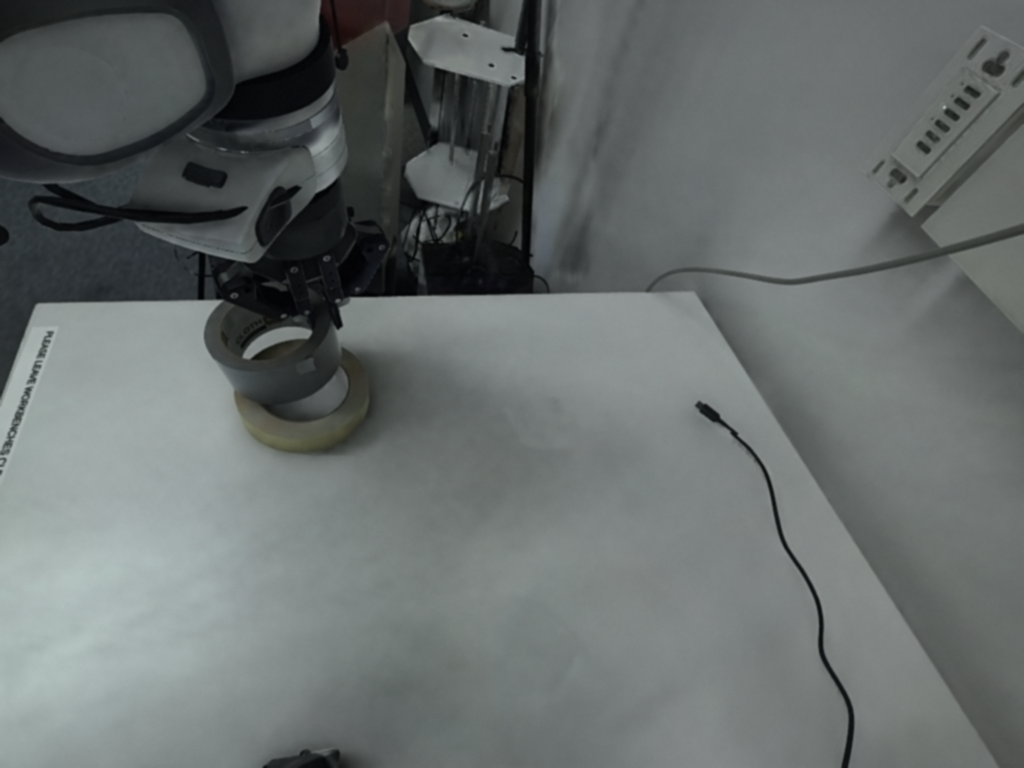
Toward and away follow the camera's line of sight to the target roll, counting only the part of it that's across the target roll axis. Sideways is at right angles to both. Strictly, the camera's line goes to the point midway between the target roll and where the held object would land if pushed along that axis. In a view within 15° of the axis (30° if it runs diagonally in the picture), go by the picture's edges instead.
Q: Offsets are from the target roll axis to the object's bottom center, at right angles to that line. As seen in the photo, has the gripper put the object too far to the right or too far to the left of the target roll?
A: It has put it too far to the left.

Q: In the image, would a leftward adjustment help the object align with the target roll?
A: No

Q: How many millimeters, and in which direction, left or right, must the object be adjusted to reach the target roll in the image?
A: 11 mm, right

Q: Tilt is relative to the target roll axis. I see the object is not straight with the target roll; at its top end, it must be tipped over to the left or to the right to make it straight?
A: It must be tipped to the right.

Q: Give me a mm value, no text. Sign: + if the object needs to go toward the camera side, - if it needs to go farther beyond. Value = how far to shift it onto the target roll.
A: 29

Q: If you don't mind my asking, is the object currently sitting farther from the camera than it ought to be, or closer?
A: farther

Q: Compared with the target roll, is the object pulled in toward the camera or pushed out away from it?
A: Pushed out
